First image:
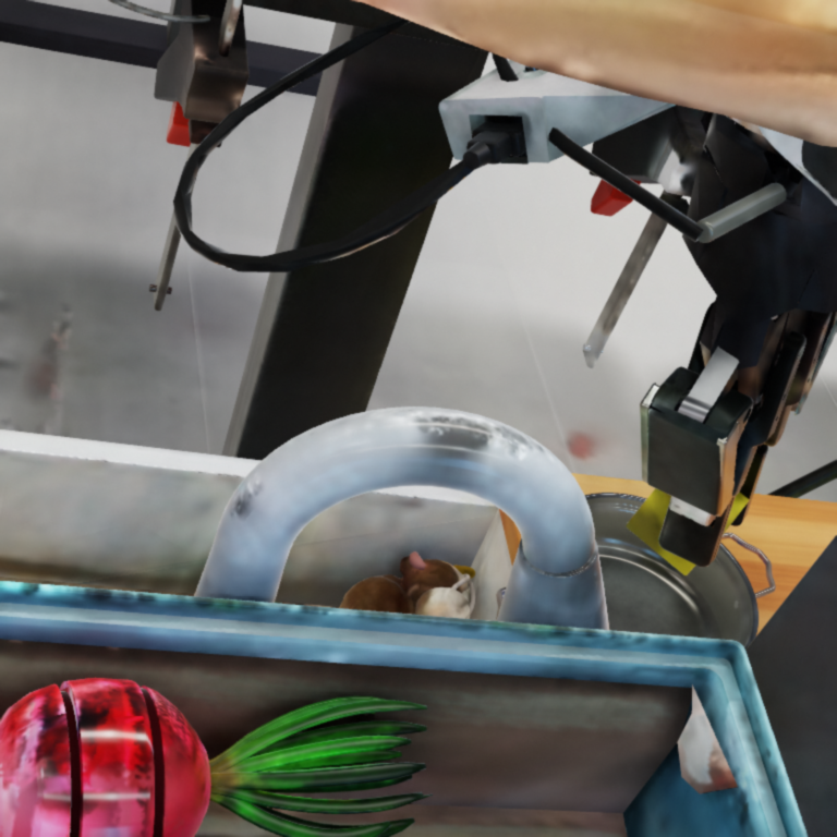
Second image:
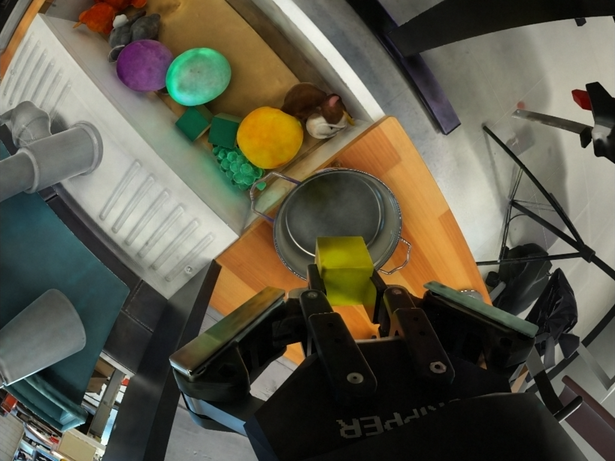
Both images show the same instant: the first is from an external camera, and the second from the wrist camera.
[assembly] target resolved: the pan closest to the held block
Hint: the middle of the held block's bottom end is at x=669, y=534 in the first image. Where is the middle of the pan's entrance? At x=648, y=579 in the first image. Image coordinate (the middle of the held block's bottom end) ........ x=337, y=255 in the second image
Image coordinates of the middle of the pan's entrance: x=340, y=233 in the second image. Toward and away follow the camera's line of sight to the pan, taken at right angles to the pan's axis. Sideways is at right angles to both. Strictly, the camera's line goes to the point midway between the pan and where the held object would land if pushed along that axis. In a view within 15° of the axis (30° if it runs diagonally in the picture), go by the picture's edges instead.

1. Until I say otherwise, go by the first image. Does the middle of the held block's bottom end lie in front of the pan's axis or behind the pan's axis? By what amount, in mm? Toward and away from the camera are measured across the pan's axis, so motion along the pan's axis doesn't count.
In front, 8.0 mm
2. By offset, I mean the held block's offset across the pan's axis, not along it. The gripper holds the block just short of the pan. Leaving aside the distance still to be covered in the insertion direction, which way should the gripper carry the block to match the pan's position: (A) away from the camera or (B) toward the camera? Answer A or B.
A
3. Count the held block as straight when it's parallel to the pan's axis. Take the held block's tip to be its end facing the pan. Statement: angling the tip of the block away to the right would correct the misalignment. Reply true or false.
true
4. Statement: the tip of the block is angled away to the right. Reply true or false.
false
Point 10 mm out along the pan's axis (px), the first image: x=657, y=564
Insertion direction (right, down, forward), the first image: [-0.28, 0.71, 0.65]
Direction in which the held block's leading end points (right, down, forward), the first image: [-0.39, 0.64, 0.67]
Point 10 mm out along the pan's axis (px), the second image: x=342, y=240
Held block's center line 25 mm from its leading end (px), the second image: x=343, y=283
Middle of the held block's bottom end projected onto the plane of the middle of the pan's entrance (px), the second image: x=329, y=231
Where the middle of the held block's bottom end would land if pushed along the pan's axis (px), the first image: x=637, y=587
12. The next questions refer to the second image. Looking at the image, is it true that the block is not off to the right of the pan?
Yes
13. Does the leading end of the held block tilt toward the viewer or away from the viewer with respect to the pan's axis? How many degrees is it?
Toward, 7°
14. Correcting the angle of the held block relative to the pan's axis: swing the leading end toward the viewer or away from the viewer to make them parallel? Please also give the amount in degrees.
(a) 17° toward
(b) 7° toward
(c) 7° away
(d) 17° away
c
